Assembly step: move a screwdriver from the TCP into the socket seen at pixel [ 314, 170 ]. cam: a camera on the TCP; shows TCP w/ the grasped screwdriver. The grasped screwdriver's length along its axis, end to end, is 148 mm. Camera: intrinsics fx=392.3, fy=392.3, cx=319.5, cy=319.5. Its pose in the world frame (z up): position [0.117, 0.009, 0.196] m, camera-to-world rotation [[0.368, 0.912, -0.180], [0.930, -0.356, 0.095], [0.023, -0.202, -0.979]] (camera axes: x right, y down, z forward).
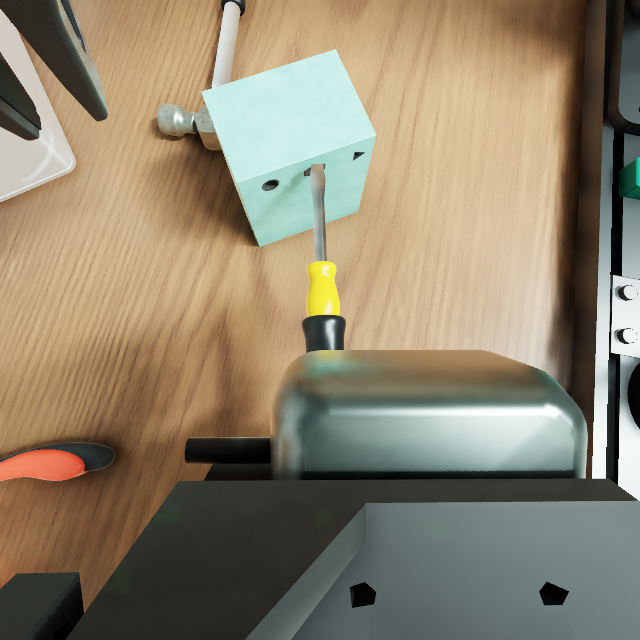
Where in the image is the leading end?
(317, 164)
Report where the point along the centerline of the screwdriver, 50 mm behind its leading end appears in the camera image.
(321, 275)
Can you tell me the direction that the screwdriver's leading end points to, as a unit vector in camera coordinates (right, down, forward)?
[-0.04, -0.98, 0.18]
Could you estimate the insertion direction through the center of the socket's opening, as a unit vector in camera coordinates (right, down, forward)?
[-0.37, -0.91, 0.18]
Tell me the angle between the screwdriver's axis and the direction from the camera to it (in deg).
58 degrees
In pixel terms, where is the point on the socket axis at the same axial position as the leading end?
(317, 177)
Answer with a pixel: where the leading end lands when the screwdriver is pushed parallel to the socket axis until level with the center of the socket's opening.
(313, 157)
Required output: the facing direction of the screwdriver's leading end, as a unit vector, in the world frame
[-0.94, 0.33, 0.02]
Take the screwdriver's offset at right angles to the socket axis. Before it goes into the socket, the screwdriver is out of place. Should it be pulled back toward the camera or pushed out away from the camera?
Pushed out
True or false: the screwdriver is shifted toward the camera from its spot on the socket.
True
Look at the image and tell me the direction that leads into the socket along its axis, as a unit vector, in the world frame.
[-1.00, 0.00, 0.00]
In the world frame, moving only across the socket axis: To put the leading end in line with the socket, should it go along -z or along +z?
-z
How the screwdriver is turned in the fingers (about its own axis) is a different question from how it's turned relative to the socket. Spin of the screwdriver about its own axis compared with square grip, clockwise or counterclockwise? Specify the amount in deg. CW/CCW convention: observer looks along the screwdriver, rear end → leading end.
Hard to tell from this view: somewhere between 13 degrees clockwise and 17 degrees counterclockwise. A closer look or another angle would help.
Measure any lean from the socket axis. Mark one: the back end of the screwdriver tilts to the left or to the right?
left
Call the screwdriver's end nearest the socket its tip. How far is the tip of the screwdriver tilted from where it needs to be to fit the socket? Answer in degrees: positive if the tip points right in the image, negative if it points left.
+19°
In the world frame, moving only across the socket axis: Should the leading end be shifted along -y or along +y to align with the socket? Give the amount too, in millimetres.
+y, 0.5 mm
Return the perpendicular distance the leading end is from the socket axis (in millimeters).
10.0 mm
